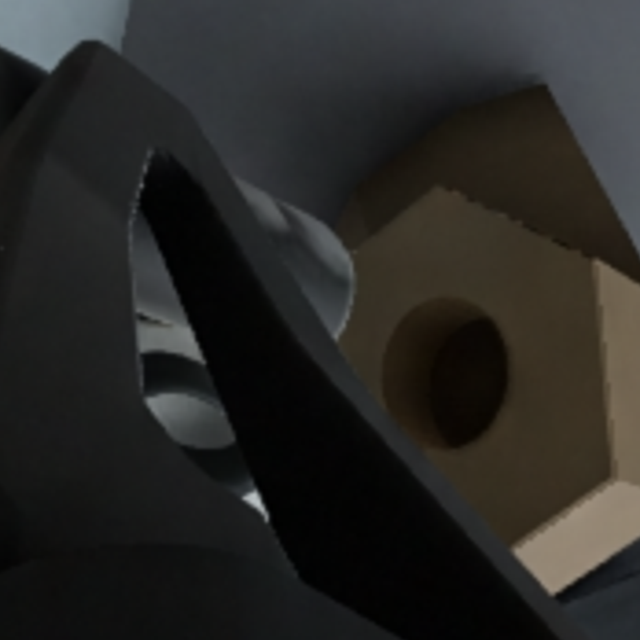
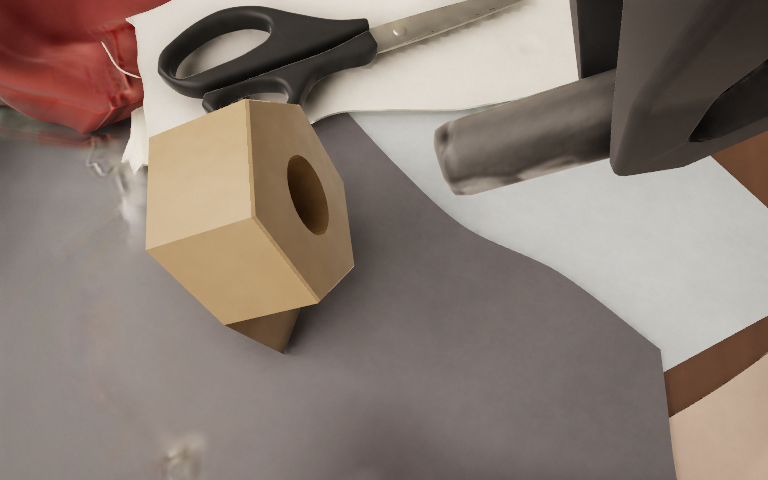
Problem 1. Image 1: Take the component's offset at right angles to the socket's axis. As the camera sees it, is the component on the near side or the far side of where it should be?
the far side
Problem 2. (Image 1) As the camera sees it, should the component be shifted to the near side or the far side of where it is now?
the near side
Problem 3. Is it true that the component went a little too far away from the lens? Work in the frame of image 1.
Yes
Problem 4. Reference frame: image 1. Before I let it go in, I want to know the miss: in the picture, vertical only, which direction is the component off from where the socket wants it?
Up
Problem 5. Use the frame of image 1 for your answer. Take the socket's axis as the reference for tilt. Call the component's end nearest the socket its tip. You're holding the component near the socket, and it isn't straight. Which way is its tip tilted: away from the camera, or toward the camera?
toward
